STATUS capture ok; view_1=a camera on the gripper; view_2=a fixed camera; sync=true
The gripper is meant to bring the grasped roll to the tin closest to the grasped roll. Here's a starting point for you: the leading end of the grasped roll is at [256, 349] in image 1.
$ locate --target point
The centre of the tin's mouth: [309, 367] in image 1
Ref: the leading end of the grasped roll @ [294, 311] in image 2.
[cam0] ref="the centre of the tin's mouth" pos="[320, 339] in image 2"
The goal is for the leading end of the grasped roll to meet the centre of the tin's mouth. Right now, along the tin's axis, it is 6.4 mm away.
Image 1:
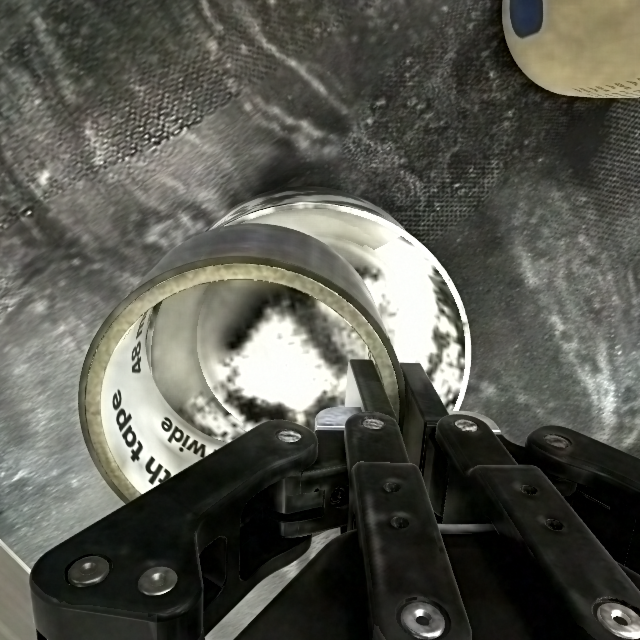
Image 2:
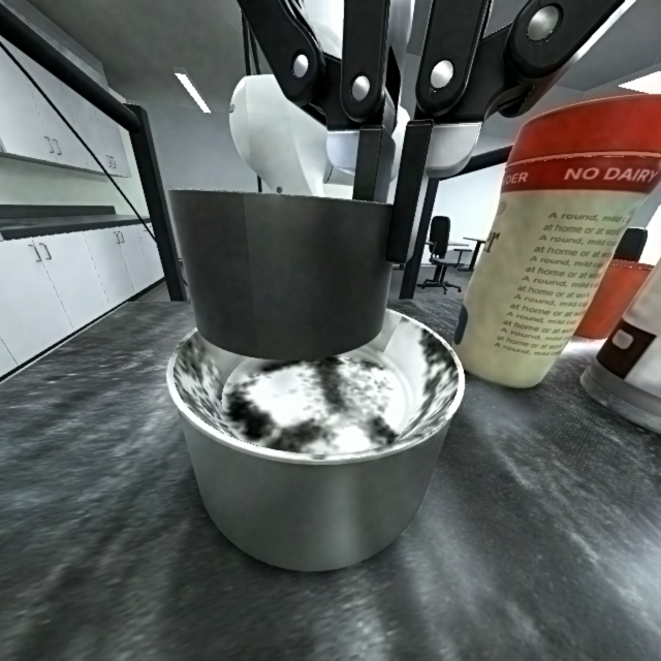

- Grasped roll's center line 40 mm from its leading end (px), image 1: [247, 401]
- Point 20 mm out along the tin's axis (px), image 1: [311, 390]
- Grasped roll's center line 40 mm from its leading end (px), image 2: [292, 223]
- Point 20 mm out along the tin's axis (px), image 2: [322, 297]
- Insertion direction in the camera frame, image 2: [-0.06, 0.89, 0.45]
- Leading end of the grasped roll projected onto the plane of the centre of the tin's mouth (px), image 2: [294, 323]
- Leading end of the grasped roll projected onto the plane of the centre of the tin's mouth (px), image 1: [257, 343]

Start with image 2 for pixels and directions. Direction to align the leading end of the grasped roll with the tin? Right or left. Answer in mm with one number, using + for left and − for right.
-12.6

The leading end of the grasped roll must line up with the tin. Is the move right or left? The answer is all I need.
Right

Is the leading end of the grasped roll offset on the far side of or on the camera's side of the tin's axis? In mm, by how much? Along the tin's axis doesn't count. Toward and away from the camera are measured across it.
Far side, 16.7 mm

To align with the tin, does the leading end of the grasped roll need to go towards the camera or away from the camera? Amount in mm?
Towards, 16.7 mm

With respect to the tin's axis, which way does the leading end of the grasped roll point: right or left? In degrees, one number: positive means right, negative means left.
1

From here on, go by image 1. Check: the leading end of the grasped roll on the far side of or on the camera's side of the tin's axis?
Camera's side

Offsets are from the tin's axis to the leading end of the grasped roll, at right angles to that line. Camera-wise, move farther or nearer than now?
Farther
